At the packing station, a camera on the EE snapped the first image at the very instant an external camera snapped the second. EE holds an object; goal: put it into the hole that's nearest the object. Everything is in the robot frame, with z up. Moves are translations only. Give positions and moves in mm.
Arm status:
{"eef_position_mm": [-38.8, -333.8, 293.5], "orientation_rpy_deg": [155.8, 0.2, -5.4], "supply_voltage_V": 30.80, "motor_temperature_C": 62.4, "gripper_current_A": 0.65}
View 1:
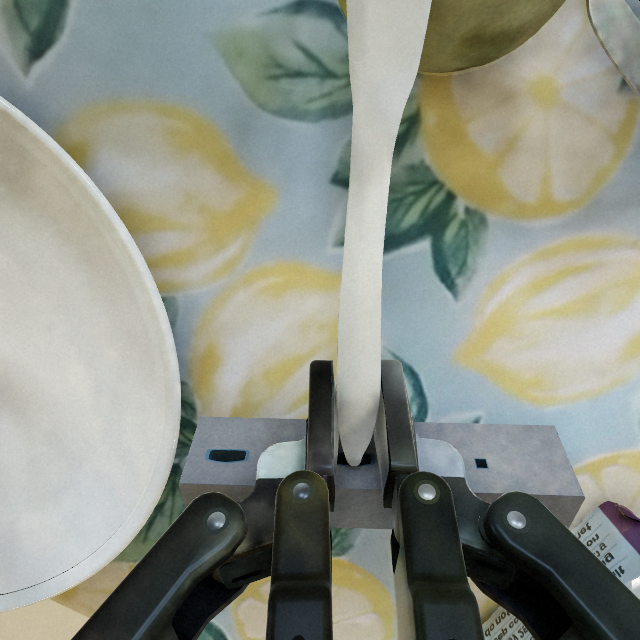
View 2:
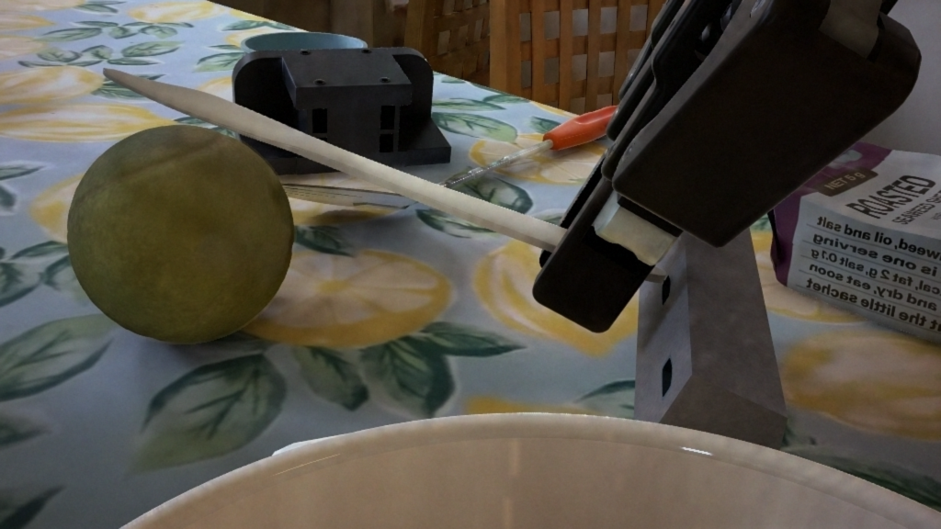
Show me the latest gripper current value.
0.65 A
